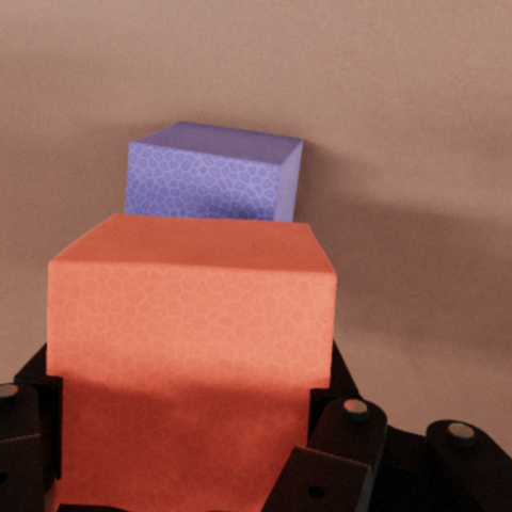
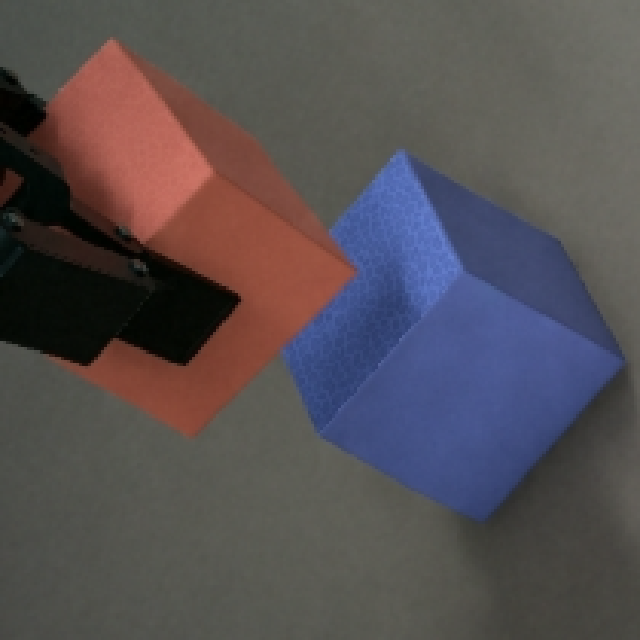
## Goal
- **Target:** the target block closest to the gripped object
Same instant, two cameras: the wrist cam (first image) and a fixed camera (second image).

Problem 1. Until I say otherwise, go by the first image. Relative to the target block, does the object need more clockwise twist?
Yes.
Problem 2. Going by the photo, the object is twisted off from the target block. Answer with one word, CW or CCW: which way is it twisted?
CCW
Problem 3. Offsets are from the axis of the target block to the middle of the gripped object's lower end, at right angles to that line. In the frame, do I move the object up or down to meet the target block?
up
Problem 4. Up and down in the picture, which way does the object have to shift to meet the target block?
Up
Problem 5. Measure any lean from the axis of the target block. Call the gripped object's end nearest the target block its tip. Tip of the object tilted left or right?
Left
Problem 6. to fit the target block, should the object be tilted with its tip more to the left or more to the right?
right
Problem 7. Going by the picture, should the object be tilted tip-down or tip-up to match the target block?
tip-up
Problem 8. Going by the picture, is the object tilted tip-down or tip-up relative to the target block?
tip-down
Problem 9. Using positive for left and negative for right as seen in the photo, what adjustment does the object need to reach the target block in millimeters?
+17.4 mm
